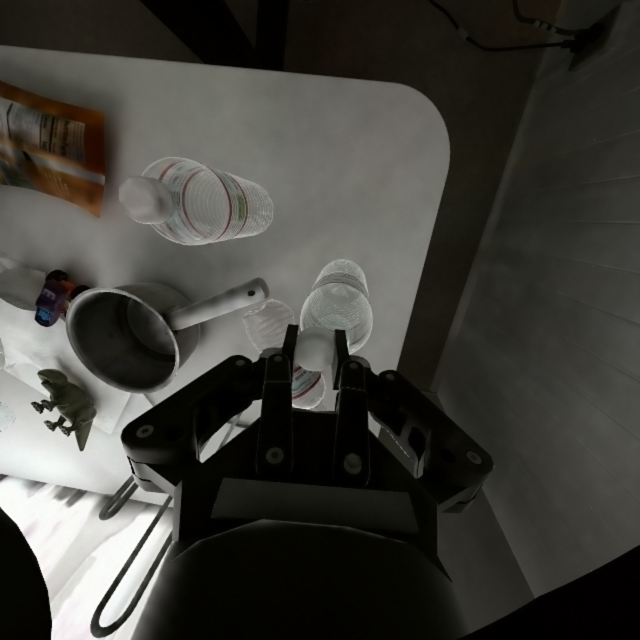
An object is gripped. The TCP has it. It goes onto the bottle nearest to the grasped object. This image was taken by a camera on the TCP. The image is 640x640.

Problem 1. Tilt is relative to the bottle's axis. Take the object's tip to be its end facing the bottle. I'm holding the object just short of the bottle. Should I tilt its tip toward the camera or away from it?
Toward the camera.
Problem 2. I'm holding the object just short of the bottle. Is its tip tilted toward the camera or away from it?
Away from the camera.
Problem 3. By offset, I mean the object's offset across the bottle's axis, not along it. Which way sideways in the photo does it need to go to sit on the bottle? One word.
right
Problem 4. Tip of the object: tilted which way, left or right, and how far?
6° to the left
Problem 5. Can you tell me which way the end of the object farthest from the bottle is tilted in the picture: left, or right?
Right
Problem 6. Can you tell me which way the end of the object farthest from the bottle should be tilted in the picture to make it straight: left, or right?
Left
